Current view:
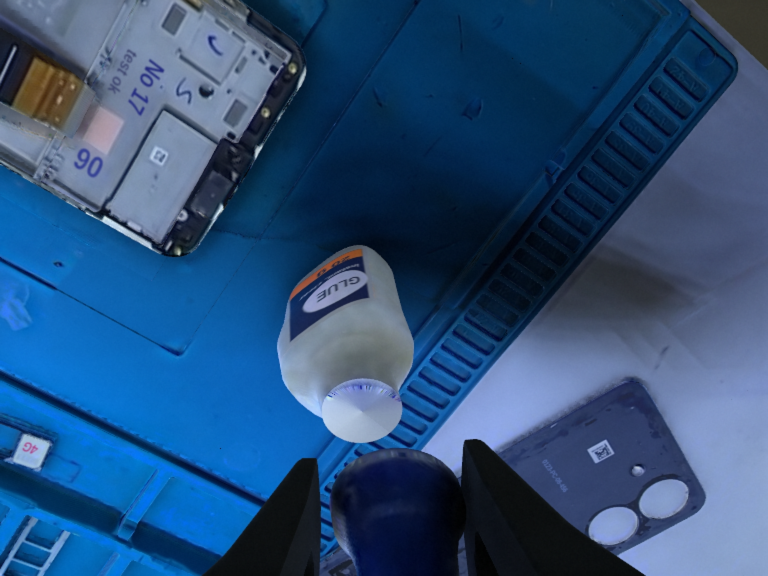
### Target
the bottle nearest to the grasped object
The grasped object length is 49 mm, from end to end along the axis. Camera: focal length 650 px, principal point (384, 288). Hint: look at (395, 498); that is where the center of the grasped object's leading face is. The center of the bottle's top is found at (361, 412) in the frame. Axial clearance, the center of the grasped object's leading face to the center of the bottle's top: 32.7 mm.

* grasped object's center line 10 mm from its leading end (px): (401, 538)
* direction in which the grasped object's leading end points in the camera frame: [-0.08, -0.33, 0.94]
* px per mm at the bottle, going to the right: 4.5
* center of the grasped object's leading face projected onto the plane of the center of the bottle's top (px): (380, 397)
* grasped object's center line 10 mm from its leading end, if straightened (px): (401, 541)
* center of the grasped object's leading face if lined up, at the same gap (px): (371, 516)

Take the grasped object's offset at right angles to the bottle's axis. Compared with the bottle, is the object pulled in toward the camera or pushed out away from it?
Pulled in

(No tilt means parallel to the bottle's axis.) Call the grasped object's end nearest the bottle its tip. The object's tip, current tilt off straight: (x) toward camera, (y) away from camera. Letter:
y

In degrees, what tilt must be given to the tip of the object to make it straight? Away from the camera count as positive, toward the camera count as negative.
-3°

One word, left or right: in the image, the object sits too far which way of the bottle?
right
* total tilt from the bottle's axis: 3 degrees
